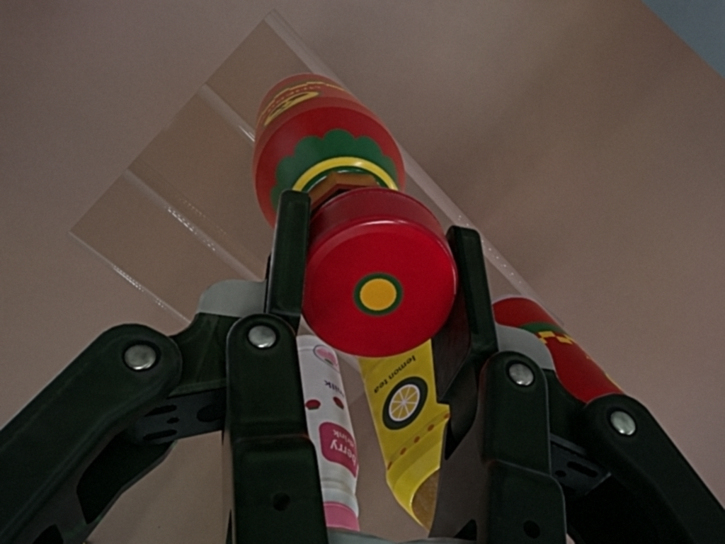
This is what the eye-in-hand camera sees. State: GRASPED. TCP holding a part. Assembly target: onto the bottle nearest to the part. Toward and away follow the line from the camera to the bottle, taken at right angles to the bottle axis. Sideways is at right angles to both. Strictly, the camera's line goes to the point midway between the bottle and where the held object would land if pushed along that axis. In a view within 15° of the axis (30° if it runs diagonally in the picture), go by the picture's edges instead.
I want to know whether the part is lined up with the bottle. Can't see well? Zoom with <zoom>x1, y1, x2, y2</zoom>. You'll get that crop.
<zoom>220, 110, 510, 400</zoom>
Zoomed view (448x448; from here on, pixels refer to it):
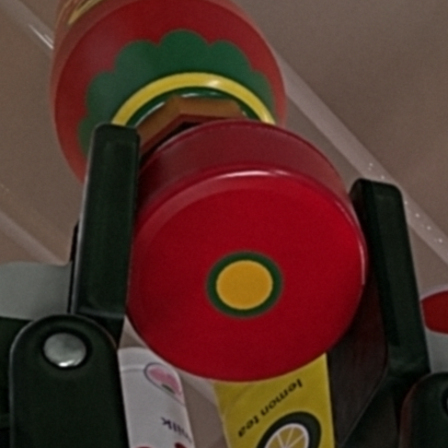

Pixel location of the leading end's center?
(235, 225)

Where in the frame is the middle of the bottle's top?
(205, 192)

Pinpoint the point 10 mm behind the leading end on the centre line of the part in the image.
(239, 254)

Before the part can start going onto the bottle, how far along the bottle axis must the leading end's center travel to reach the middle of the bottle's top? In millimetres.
22.0 mm

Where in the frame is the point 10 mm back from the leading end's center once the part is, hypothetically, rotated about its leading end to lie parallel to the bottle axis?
(246, 249)

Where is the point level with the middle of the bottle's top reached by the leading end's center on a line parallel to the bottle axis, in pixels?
(214, 180)

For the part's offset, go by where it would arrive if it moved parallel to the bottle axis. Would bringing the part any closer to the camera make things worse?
Yes

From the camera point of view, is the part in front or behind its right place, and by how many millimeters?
In front, 1.4 mm

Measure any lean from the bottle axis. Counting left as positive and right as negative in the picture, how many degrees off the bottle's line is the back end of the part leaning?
7°

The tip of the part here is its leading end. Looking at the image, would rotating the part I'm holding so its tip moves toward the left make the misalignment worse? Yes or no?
No

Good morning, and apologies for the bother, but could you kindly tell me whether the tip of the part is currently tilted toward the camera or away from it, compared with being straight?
Toward

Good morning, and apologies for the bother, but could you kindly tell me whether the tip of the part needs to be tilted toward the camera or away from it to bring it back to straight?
Away

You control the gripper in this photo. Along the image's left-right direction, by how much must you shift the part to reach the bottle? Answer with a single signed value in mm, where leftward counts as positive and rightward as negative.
+2.5 mm
